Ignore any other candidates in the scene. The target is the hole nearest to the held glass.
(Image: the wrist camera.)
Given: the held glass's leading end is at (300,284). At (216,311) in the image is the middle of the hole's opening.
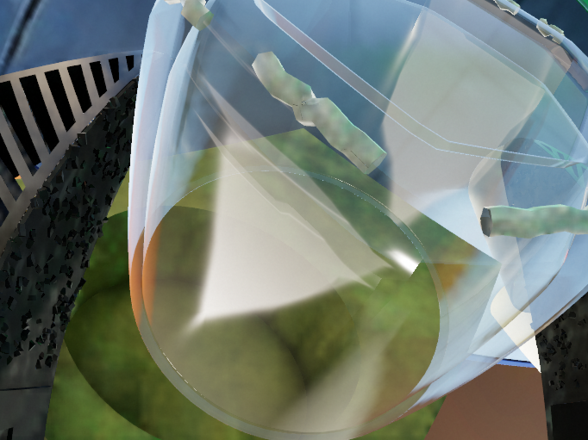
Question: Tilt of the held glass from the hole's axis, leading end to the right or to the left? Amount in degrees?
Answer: right, 2°
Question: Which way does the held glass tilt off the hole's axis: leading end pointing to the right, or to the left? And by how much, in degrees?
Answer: right, 2°
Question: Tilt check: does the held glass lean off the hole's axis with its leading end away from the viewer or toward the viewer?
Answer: away
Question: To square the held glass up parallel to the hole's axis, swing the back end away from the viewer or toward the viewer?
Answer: away
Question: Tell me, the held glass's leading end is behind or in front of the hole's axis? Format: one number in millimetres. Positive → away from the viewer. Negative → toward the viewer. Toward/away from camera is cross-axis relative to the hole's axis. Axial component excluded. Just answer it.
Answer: 5
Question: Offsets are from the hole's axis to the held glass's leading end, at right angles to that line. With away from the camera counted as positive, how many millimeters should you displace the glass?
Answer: -5 mm
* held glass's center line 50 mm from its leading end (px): (389,129)
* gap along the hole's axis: 18 mm
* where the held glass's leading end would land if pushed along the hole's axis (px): (274,326)
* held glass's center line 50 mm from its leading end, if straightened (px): (408,99)
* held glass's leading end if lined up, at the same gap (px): (237,268)
